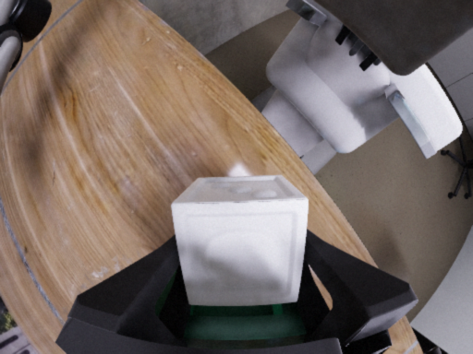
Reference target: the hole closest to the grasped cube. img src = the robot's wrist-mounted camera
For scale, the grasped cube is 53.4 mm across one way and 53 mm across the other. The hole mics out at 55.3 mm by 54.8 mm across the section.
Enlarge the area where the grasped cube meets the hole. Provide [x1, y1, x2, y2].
[110, 94, 370, 354]
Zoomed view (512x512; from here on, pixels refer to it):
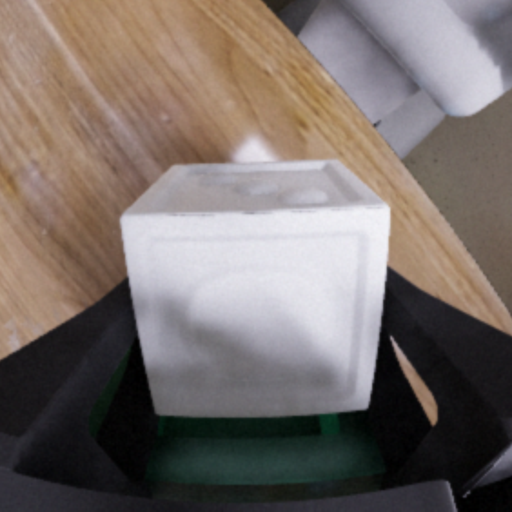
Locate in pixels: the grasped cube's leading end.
(261, 355)
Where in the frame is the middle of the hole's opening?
(236, 364)
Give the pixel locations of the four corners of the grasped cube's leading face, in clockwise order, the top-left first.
(186, 311), (334, 306), (369, 410), (154, 416)
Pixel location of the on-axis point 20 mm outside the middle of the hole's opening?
(231, 315)
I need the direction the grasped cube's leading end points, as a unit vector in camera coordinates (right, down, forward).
[0.04, 0.98, 0.18]
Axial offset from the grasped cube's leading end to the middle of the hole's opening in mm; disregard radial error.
3.8 mm
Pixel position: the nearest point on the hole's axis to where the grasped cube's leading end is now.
(235, 355)
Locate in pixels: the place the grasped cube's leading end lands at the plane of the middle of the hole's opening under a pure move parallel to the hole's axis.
(261, 364)
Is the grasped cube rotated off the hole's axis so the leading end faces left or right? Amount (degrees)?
1 degree left
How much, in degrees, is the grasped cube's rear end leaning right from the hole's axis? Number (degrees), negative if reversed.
+1
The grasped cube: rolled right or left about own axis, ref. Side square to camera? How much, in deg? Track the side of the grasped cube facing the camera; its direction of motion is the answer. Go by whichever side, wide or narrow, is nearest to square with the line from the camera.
1 degree left
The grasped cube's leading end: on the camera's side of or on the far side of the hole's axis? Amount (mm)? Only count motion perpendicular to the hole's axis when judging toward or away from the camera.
0.7 mm to the camera's side
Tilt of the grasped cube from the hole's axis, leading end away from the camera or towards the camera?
Towards
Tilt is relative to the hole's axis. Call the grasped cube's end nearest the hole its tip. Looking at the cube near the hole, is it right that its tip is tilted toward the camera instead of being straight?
Yes
